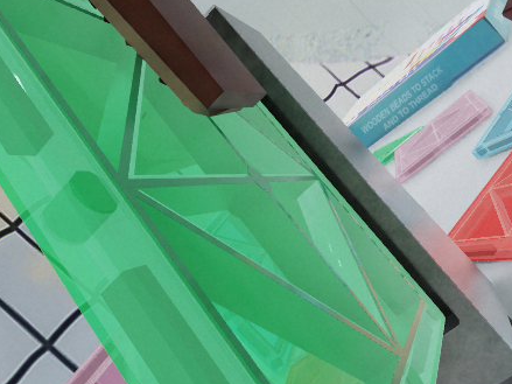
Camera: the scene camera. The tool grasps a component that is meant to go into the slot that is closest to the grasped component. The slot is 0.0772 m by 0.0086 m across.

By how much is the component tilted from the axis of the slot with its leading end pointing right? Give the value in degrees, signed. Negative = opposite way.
2.7
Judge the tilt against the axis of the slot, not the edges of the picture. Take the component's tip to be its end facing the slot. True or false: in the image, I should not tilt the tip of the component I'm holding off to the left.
False
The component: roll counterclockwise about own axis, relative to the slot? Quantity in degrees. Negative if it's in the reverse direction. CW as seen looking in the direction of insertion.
1.3
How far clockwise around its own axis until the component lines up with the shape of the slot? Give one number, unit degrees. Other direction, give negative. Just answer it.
1.3
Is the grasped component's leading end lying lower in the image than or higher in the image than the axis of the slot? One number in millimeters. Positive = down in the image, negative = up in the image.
-4.8
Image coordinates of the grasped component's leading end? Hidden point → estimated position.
[316, 186]
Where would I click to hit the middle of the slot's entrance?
[336, 202]
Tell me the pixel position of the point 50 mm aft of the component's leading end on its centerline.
[203, 196]
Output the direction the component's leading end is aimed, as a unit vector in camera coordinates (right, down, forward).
[0.37, 0.00, 0.93]
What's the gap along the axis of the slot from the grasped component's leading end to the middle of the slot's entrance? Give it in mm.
Unclear when looking along the axis: probably 3 to 16 mm. A look from the side would settle it.
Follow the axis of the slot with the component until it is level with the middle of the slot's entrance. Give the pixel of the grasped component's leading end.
[328, 182]
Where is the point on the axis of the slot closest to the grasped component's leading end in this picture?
[326, 208]
